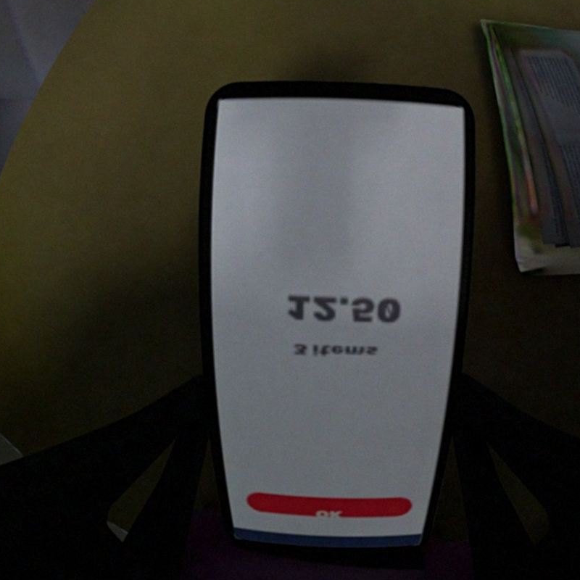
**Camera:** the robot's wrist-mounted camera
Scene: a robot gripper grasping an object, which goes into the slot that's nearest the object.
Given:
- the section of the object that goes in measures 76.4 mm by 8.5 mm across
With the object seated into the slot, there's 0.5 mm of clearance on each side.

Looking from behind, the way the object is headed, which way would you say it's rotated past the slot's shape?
Counterclockwise.

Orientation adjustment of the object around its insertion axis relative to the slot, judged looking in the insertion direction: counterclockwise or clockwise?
clockwise

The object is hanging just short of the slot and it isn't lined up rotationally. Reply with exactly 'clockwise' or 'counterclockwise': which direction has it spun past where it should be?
counterclockwise

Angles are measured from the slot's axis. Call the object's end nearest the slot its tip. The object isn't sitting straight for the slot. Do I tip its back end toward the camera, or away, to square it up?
Toward
